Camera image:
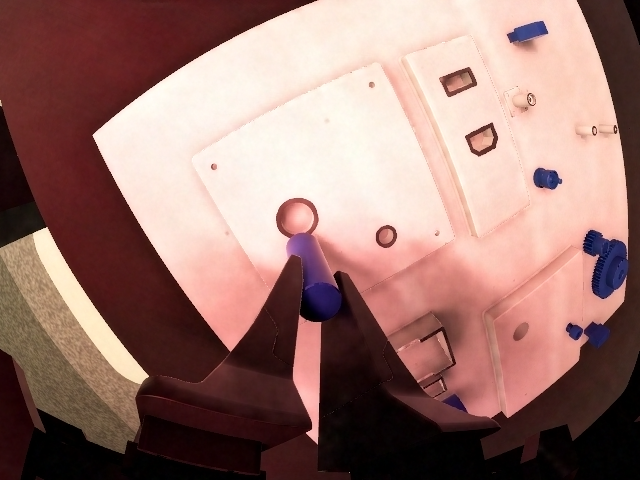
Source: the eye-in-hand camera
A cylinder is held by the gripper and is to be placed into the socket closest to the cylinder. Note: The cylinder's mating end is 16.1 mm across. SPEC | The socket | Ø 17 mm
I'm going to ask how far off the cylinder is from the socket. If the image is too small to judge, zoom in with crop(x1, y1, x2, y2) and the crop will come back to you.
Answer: crop(250, 180, 420, 350)
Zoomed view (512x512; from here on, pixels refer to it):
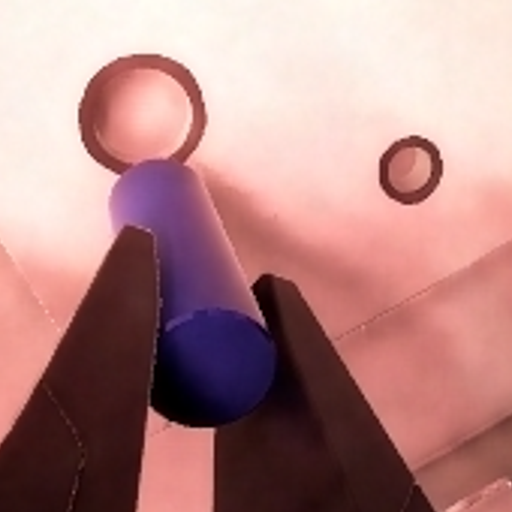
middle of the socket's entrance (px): [142, 117]
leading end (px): [158, 204]
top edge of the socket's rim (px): [141, 67]
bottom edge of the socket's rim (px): [143, 166]
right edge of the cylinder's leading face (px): [207, 201]
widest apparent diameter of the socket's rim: 101 px
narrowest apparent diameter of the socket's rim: 96 px
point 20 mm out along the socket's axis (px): [149, 146]
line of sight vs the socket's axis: 13 degrees
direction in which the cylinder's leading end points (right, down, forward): [-0.17, -0.35, 0.92]
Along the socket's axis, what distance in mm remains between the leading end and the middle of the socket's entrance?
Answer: Hard to tell from nearly end-on: about 6 to 23 mm. A look from the side would settle it.
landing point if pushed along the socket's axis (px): [153, 181]
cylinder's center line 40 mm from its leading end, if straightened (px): [182, 306]
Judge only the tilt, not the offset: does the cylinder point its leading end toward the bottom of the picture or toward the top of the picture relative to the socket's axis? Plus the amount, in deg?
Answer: up, 5 degrees
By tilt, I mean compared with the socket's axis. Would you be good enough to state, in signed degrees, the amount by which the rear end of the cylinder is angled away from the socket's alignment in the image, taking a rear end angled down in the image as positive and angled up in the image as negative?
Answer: +5°
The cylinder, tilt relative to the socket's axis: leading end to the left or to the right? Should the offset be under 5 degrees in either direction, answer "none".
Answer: none
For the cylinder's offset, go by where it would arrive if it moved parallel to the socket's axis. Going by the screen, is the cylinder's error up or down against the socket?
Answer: The error is down on the screen.
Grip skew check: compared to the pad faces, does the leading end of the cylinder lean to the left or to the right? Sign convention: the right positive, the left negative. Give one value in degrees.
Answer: 1
